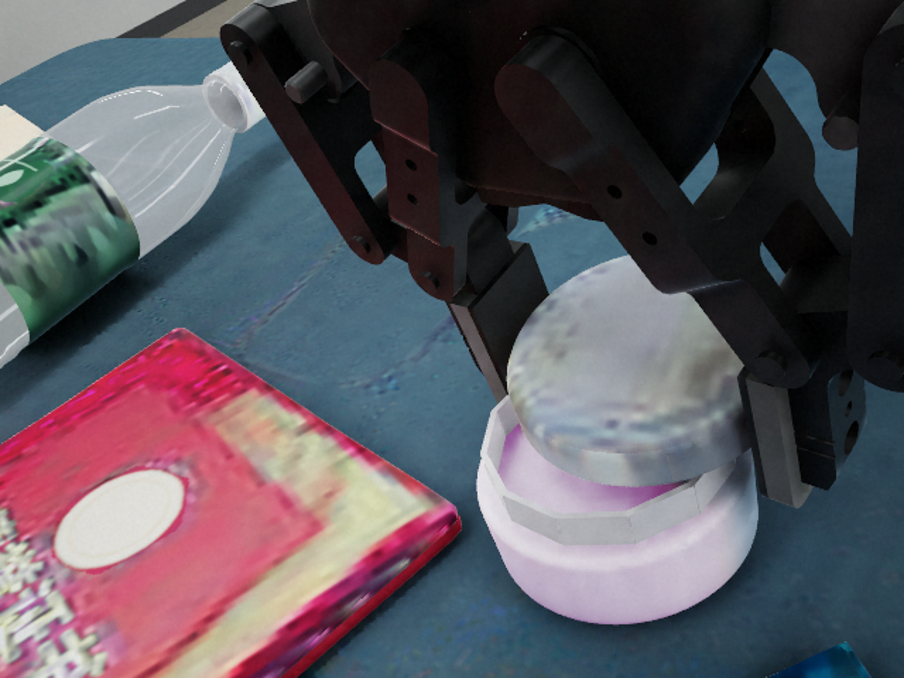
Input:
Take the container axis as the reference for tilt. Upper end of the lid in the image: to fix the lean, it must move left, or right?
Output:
right

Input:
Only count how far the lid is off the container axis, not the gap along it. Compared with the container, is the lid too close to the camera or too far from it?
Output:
Too far

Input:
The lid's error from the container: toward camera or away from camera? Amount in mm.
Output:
Away from camera, 6.1 mm.

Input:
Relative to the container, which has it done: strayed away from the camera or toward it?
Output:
away

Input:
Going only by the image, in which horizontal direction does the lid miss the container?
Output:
Rightward

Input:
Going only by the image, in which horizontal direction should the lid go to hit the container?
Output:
Leftward

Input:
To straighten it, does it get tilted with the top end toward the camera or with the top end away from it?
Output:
Top away
